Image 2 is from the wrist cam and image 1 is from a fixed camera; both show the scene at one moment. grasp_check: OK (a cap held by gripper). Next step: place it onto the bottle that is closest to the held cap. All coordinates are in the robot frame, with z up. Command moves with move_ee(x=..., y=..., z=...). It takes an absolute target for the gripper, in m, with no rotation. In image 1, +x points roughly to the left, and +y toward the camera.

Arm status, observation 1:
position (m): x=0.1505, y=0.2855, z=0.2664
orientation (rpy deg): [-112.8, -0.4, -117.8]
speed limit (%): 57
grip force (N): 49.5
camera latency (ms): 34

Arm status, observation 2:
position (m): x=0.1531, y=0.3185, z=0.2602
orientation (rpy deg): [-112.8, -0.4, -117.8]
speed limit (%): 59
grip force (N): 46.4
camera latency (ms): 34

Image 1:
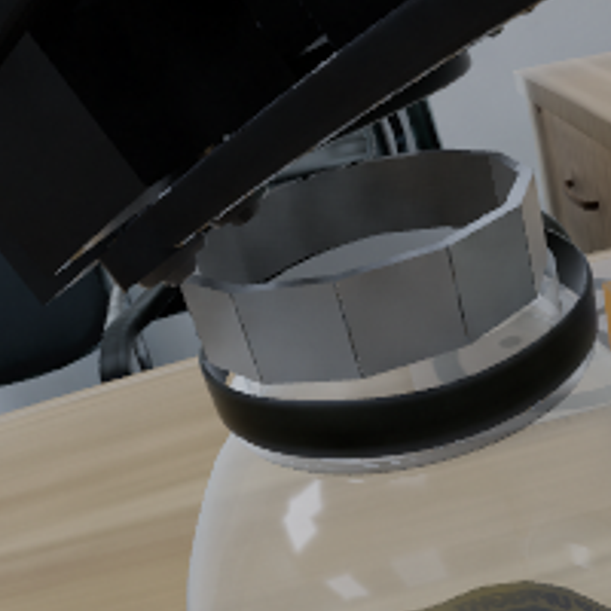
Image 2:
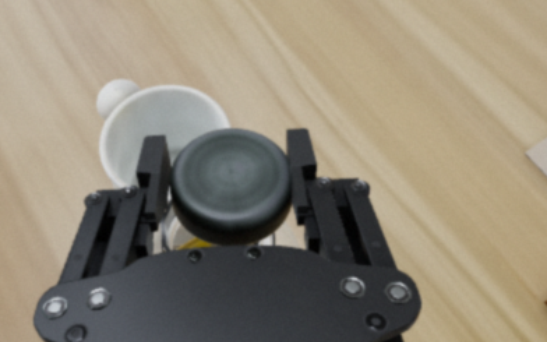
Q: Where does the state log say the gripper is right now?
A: x=0.1531, y=0.3185, z=0.2602
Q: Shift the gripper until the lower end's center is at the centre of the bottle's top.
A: move_ee(x=0.1482, y=0.3293, z=0.2542)
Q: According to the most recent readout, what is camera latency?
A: 34 ms
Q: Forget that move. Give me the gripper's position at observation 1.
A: x=0.1505, y=0.2855, z=0.2664
